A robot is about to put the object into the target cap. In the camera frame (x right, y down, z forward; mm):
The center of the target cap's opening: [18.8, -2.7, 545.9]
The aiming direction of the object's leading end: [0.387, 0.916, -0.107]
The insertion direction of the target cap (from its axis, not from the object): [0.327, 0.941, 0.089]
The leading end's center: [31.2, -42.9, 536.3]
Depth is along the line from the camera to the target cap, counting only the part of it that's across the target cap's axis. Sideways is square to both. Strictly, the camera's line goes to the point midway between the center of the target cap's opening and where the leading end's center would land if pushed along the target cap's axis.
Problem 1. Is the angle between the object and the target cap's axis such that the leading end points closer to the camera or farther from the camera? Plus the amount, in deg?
11° closer

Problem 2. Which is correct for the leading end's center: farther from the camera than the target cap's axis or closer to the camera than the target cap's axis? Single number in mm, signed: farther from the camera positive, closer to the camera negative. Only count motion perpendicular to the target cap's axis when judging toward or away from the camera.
-5.1

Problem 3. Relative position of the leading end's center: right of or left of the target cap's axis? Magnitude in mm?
25.2 mm right

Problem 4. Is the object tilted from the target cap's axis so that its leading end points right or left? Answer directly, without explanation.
Right
